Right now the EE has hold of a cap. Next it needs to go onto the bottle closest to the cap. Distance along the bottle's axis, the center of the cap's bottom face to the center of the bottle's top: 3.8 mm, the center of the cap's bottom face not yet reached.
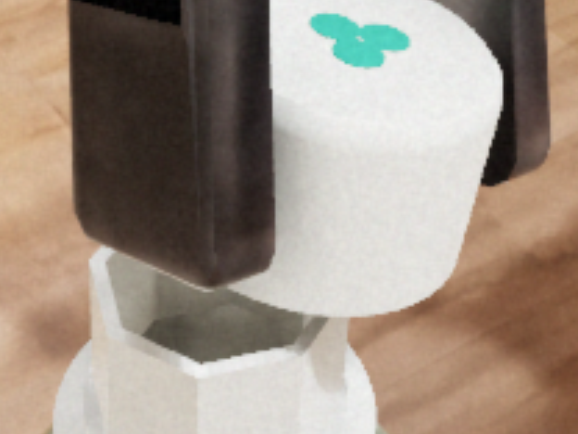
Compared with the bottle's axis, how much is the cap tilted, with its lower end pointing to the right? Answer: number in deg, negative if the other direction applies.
-9.6
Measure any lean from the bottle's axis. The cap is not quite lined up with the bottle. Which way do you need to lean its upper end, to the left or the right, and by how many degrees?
To the left, 9.6°
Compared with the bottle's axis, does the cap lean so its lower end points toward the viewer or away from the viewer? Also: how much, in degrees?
toward, 7.8 degrees
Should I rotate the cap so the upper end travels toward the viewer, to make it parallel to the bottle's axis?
yes
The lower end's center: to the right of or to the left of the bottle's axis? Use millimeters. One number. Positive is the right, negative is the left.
7.9
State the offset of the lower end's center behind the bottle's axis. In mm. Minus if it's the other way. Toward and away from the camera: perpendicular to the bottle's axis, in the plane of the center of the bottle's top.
4.4
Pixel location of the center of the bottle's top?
(220, 272)
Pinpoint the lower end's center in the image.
(306, 210)
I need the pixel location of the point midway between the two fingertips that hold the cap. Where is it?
(326, 198)
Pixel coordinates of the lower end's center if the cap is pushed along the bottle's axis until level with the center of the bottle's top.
(305, 239)
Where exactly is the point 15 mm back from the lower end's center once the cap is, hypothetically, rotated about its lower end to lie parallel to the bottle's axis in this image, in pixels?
(312, 85)
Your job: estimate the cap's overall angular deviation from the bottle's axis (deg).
12.4 degrees
